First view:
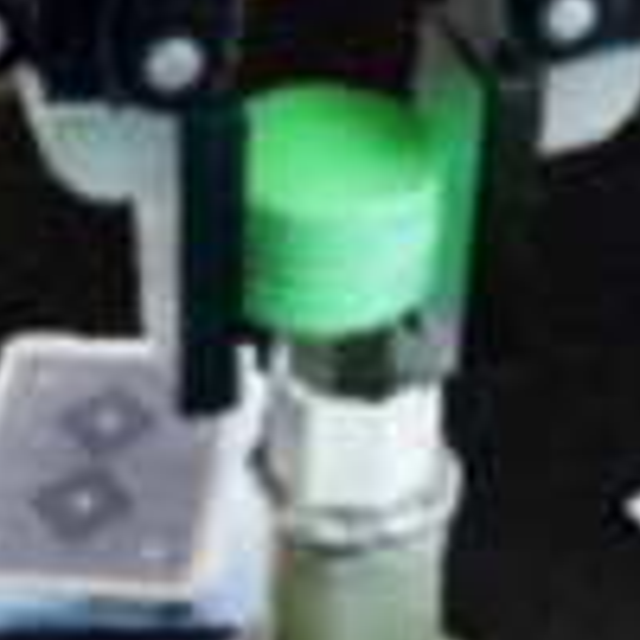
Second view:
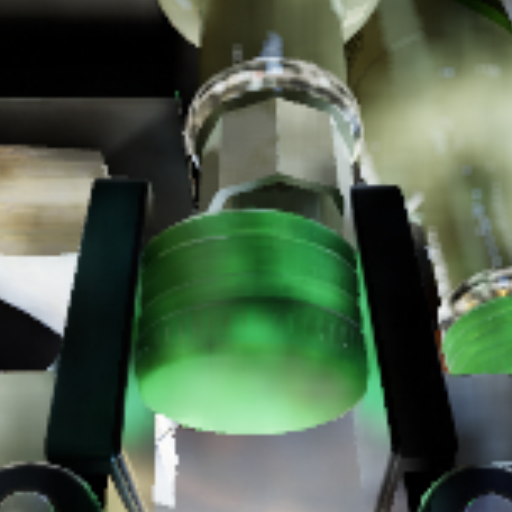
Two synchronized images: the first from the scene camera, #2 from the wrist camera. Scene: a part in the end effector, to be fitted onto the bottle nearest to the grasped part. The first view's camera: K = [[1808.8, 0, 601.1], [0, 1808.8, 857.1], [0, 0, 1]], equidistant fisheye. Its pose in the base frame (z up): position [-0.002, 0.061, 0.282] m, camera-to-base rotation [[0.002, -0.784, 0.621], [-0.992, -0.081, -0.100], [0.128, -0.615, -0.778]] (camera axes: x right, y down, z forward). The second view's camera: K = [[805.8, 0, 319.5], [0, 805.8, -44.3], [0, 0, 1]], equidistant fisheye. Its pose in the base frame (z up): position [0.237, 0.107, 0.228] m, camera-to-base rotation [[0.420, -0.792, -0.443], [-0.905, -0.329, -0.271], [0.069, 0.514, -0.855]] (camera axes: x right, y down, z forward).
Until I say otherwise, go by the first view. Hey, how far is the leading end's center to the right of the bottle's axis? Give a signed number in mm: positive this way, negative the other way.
-5.0
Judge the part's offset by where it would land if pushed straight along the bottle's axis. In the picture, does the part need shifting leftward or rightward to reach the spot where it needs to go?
It needs shifting rightward.
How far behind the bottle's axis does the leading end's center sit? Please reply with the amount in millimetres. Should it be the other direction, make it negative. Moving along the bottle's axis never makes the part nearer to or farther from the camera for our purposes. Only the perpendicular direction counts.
+3.3
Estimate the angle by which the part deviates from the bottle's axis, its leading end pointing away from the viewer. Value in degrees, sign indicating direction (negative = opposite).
+5
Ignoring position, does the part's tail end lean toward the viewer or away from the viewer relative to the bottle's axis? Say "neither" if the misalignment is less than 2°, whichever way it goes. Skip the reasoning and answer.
Toward
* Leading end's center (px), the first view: [316, 270]
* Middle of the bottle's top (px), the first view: [357, 357]
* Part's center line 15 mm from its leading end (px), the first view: [323, 159]
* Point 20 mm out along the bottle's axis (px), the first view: [366, 206]
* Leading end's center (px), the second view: [249, 264]
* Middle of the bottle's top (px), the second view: [279, 227]
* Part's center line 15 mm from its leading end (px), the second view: [250, 380]
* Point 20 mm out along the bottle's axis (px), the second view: [285, 360]
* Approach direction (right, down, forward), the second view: [-0.07, -0.51, 0.85]
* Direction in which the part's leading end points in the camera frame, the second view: [-0.06, -0.59, 0.81]
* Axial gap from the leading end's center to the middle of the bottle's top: 9.4 mm
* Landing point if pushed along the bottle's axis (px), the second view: [248, 204]
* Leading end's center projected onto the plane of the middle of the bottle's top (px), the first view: [313, 339]
